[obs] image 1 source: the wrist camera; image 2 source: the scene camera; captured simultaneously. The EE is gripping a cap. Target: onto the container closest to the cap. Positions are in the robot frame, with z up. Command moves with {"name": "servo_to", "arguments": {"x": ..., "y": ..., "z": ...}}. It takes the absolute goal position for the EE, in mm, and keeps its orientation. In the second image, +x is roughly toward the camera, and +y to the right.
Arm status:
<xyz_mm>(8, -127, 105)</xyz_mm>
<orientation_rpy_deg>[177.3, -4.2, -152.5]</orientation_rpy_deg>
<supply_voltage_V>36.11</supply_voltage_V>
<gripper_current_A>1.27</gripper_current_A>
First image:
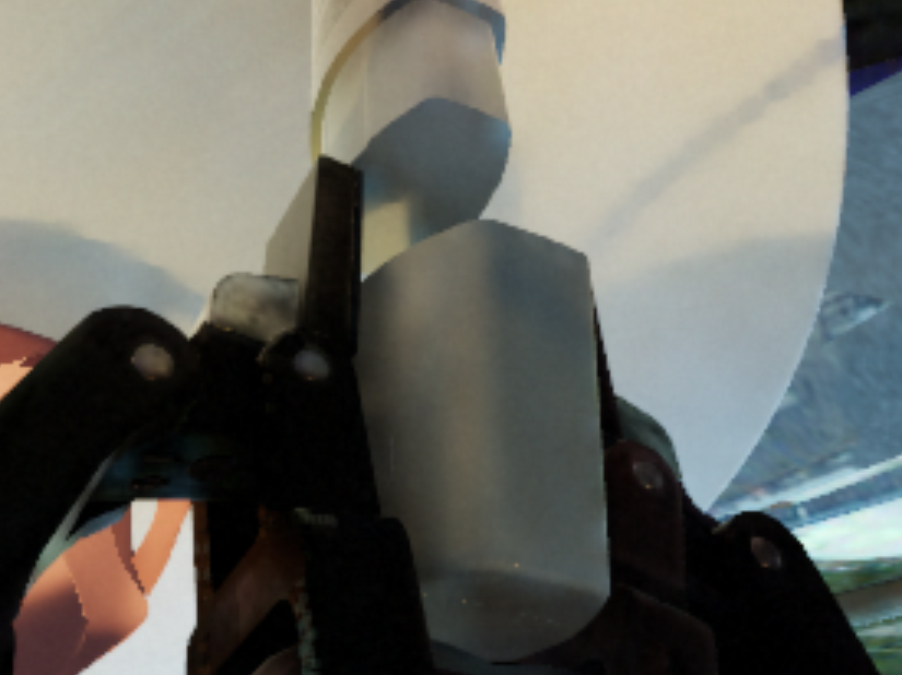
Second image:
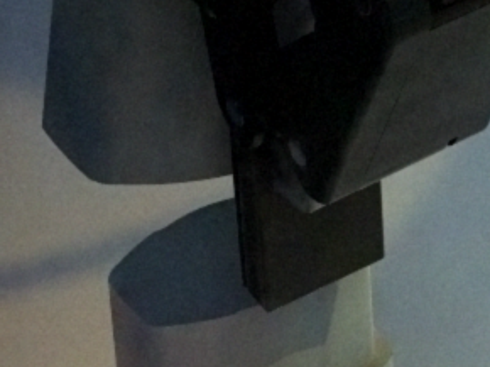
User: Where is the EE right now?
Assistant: (8, -127, 105)
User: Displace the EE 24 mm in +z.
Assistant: {"name": "servo_to", "arguments": {"x": 8, "y": -127, "z": 129}}
